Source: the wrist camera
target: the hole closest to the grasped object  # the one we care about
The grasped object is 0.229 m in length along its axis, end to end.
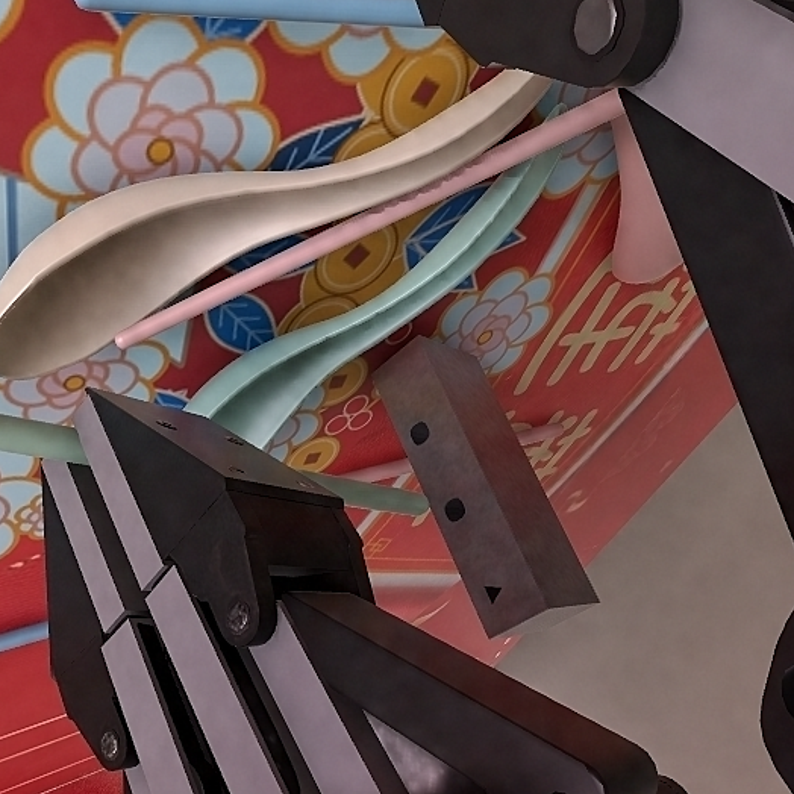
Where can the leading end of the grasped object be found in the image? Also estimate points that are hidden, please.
(422, 505)
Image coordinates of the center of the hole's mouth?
(454, 509)
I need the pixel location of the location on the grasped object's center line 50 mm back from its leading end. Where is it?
(302, 484)
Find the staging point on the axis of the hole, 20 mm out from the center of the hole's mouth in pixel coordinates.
(416, 506)
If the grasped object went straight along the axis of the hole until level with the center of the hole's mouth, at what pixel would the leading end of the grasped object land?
(463, 508)
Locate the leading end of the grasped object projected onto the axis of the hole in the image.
(414, 506)
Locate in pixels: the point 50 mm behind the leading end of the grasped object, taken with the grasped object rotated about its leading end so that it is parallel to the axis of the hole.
(297, 495)
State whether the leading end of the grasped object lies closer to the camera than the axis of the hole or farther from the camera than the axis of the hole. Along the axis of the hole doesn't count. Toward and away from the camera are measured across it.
Closer
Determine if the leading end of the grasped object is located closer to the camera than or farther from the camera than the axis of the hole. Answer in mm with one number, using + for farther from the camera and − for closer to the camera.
-3
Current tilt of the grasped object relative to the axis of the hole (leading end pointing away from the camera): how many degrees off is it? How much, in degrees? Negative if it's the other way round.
1
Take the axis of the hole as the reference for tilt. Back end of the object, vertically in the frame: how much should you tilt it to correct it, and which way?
3°, down
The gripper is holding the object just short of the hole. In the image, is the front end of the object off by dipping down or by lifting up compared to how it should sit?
down
